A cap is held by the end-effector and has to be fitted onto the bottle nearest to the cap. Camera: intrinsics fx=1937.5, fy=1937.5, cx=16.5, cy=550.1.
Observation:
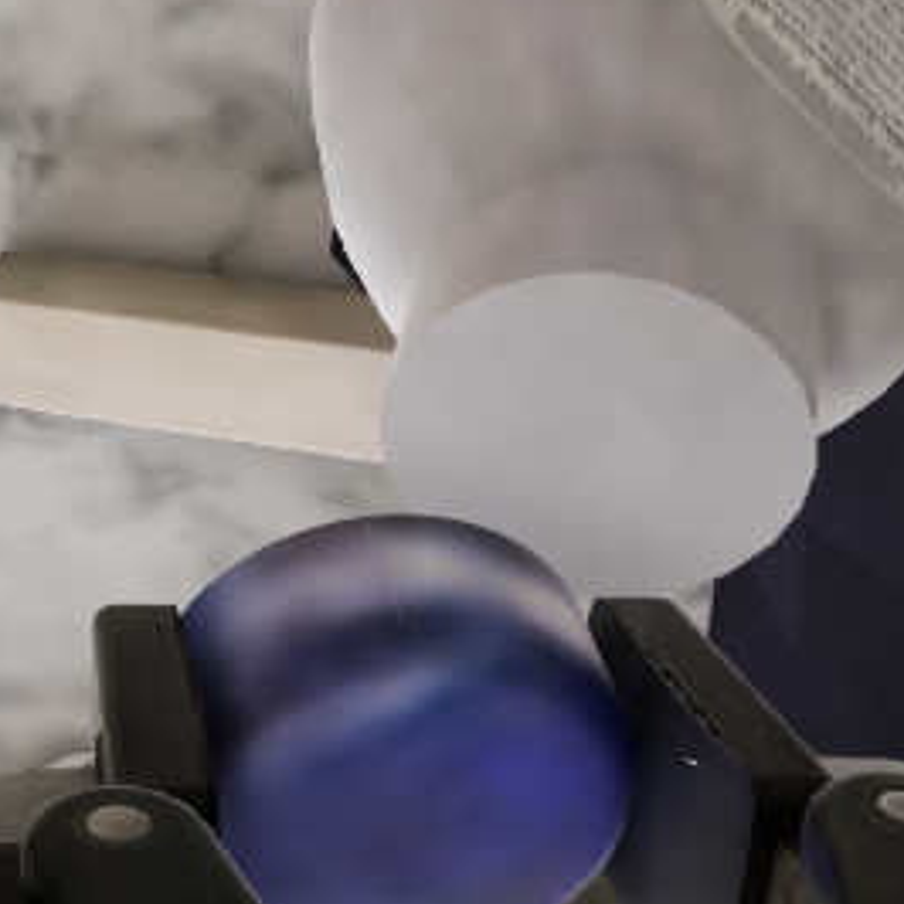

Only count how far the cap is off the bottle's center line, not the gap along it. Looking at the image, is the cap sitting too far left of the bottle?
Yes
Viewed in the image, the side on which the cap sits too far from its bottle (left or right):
Left
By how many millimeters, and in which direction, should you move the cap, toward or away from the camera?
18.0 mm toward the camera
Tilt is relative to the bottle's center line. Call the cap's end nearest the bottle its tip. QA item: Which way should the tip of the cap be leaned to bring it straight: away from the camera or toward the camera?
The tip should be leaned 7° toward the camera.
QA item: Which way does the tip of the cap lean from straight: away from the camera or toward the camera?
The tip leans 7° away from the camera.
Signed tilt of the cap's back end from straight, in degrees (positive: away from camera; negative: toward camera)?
-7°
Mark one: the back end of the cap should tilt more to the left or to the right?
left
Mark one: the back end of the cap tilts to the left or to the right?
right
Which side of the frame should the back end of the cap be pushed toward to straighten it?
Left
